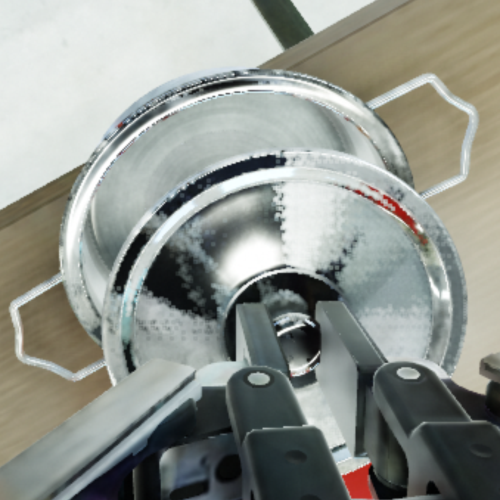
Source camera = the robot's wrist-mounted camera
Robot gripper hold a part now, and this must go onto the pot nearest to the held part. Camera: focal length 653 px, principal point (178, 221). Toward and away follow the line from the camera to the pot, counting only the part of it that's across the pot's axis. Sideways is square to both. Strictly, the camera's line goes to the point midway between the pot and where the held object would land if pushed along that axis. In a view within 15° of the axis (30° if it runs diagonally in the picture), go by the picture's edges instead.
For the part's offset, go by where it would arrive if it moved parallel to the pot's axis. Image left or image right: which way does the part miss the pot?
Image right

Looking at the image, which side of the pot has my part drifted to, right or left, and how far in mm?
Right, 1 mm

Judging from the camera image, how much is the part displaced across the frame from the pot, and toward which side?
1 mm toward the right

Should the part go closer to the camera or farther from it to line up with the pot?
Closer

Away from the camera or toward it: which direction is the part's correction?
Toward the camera.

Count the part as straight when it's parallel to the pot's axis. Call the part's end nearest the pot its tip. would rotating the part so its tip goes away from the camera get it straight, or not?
no

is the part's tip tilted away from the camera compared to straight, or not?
yes

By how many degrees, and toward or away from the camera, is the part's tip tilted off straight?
14 degrees, away from the camera.
